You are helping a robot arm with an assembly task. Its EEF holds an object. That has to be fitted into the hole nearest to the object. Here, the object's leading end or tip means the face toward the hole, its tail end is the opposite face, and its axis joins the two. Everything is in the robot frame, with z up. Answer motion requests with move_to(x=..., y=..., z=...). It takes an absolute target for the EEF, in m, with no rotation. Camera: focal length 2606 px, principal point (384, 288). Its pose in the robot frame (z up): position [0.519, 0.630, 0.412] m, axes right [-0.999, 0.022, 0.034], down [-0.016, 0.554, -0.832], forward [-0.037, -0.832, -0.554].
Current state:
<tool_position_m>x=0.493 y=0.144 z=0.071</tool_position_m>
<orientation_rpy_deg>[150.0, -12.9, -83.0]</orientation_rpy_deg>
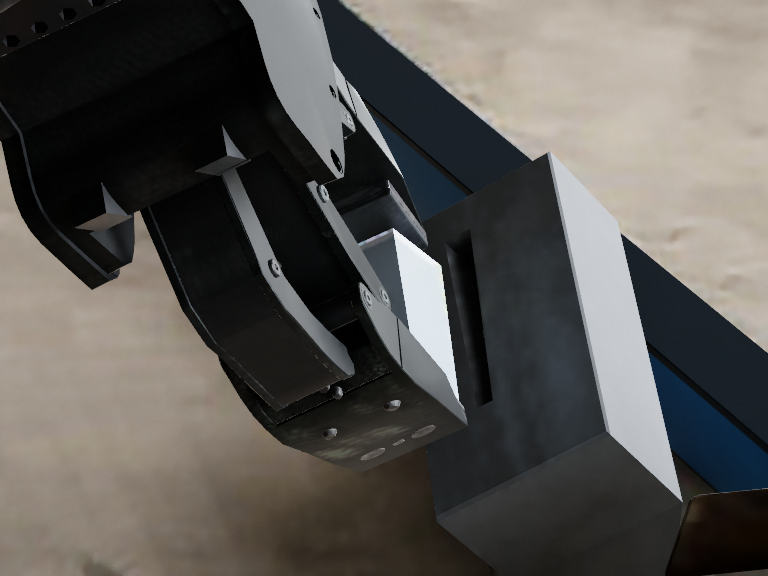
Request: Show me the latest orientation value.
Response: [150.0, -12.9, -83.0]
